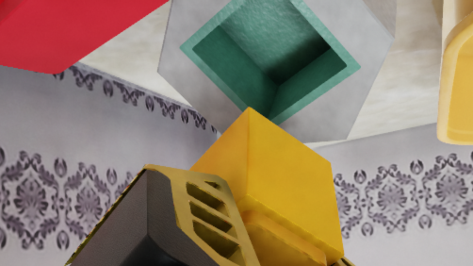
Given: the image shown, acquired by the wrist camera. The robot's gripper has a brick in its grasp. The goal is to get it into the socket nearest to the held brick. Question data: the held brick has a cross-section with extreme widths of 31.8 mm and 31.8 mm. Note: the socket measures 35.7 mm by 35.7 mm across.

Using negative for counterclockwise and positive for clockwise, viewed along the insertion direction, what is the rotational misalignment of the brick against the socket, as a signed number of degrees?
-7°

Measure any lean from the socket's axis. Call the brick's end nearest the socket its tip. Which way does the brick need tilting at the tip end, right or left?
Right

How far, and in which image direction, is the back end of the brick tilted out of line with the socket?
11° to the right

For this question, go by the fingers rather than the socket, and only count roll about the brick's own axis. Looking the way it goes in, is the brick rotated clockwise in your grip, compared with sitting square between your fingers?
Yes

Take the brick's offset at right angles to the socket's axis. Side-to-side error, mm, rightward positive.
9 mm

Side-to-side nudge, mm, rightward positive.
-9 mm

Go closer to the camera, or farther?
Closer.

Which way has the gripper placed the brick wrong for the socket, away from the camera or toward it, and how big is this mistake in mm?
Away from the camera, 21 mm.

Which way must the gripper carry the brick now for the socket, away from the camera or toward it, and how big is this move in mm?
Toward the camera, 21 mm.
